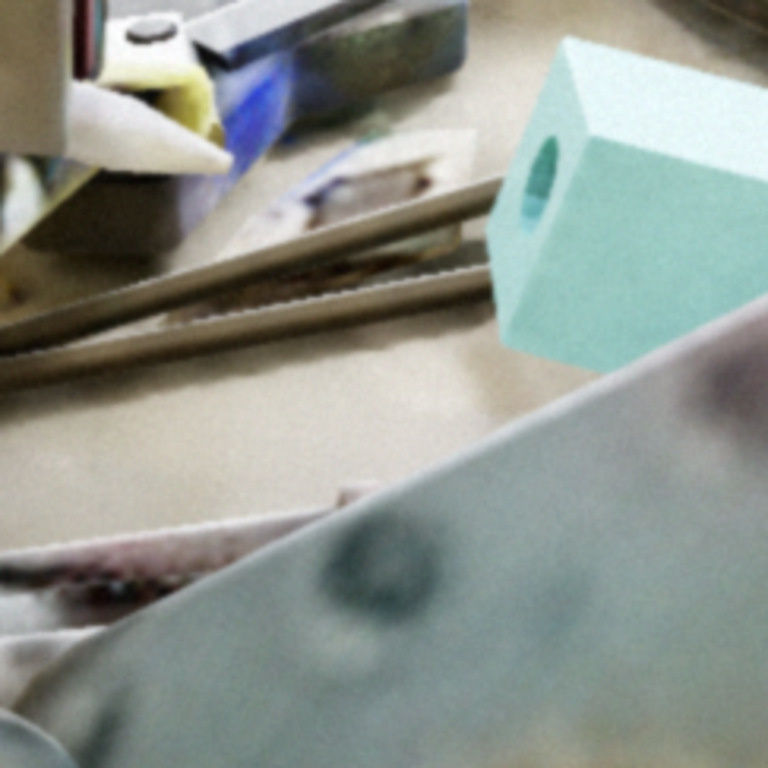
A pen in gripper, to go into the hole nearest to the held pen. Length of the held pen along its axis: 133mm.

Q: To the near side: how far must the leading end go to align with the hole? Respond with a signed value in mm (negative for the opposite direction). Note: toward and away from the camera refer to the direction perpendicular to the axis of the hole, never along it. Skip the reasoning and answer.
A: 5.4
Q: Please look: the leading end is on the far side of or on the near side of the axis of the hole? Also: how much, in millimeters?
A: Far side, 5.4 mm
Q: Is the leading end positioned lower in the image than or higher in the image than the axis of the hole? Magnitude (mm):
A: Lower, 5.5 mm
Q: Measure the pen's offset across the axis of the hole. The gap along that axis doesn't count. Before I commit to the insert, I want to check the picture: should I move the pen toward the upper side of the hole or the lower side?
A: Move it toward the upper side in the picture.
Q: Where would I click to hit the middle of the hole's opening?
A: (538, 185)
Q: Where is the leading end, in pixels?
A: (231, 166)
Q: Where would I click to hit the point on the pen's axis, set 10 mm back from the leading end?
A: (129, 136)
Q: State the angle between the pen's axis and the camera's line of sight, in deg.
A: 87°
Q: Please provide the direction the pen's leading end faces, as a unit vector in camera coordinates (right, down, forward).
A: [0.96, 0.28, -0.02]
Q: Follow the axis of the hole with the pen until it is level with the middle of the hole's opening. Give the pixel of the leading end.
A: (508, 240)
